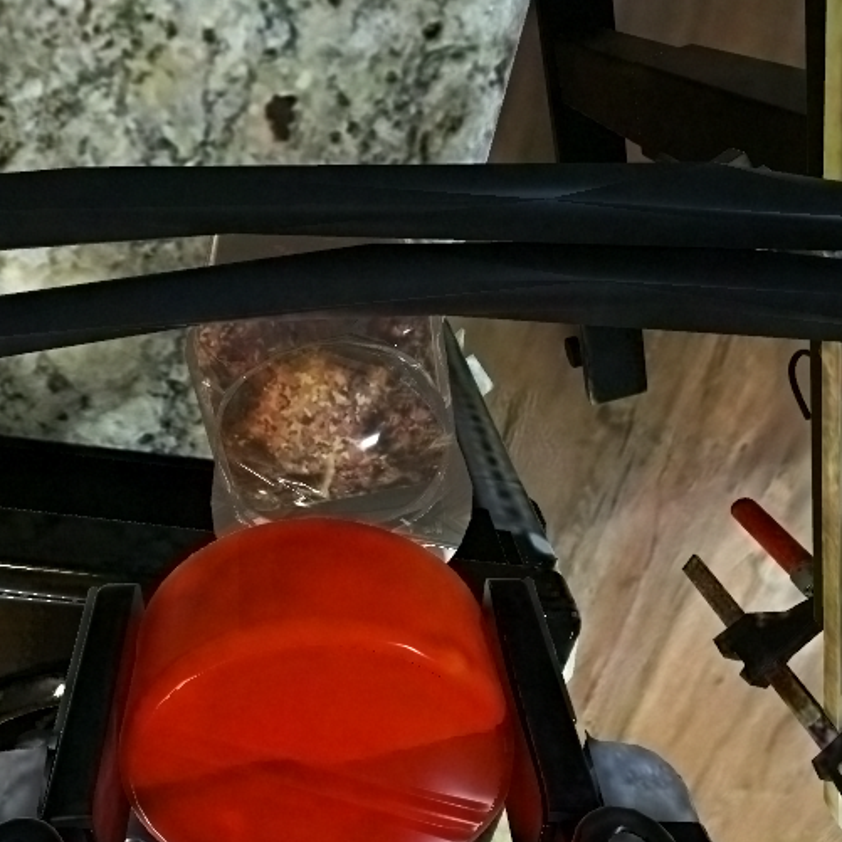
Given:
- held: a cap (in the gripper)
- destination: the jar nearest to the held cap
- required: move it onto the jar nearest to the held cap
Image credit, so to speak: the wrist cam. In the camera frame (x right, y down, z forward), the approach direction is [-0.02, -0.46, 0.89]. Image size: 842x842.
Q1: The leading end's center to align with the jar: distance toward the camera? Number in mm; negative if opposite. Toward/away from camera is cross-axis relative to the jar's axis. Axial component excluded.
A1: 5

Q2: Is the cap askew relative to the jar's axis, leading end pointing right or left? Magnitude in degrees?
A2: 1° right

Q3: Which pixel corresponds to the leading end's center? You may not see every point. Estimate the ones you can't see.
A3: [313, 657]

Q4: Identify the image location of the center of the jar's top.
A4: [341, 510]

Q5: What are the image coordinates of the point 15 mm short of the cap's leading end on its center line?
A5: [315, 737]

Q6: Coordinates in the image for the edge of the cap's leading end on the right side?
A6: [489, 646]

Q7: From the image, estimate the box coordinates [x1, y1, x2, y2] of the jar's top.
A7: [211, 397, 472, 610]

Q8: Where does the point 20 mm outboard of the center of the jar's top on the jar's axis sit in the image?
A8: [349, 583]

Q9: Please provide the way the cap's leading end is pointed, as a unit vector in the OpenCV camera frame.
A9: [-0.01, -0.45, 0.89]

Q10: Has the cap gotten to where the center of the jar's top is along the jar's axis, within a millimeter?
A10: No

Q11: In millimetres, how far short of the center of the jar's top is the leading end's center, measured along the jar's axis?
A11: 31 mm

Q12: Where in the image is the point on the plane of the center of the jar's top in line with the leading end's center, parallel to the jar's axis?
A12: [306, 534]

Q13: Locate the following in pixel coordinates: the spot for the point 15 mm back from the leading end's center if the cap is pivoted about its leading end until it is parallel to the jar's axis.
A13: [317, 737]
